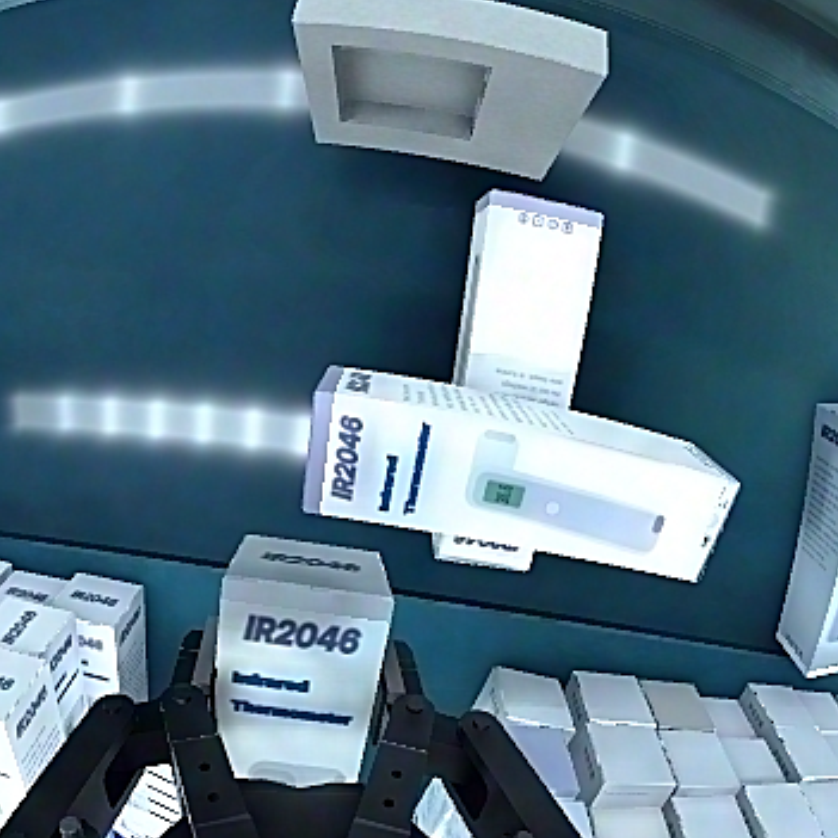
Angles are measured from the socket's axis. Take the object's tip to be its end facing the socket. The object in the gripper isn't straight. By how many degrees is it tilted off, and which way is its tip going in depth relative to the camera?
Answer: 6°, tip toward the camera
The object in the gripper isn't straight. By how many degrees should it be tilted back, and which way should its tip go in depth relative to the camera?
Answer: 6°, tip away from the camera
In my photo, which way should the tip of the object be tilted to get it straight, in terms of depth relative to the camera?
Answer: Away from the camera
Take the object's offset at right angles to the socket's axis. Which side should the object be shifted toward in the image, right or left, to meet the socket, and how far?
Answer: Right, 6 mm
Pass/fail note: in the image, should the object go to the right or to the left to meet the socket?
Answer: To the right
